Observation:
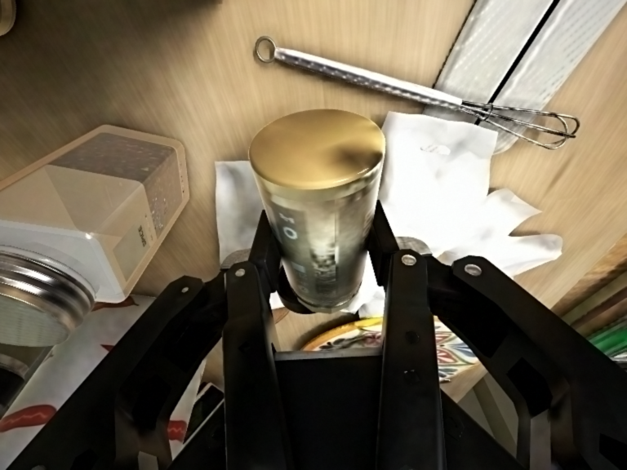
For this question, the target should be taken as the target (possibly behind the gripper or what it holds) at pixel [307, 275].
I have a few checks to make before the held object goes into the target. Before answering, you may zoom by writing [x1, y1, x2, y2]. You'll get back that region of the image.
[170, 60, 550, 440]
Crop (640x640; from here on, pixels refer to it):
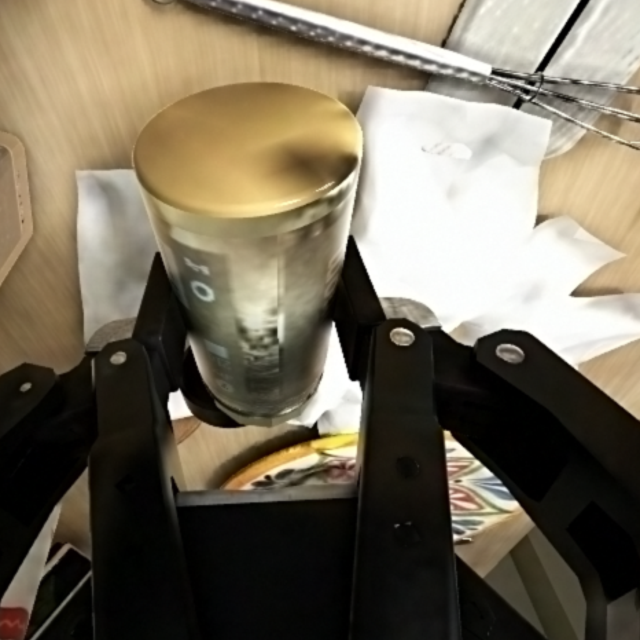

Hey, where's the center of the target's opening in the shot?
(231, 363)

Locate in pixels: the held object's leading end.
(262, 372)

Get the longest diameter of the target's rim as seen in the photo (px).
103 px

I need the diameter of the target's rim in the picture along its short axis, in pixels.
76 px

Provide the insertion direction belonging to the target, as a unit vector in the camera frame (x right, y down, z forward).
[0.15, 0.77, 0.62]

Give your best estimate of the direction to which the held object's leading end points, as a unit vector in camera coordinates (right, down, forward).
[0.08, 0.62, 0.78]

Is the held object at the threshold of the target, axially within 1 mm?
no

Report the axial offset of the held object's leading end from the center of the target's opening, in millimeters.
11 mm

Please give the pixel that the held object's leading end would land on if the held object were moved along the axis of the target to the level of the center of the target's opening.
(265, 389)

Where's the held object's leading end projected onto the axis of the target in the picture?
(227, 346)

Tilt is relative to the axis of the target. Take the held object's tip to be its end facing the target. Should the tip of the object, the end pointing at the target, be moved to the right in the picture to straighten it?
Yes

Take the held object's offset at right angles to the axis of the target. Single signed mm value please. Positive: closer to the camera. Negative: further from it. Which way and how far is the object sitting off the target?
19

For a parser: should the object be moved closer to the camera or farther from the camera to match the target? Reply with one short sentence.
It should be moved farther from the camera.

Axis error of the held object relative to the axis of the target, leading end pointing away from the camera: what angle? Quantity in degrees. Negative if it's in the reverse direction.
13
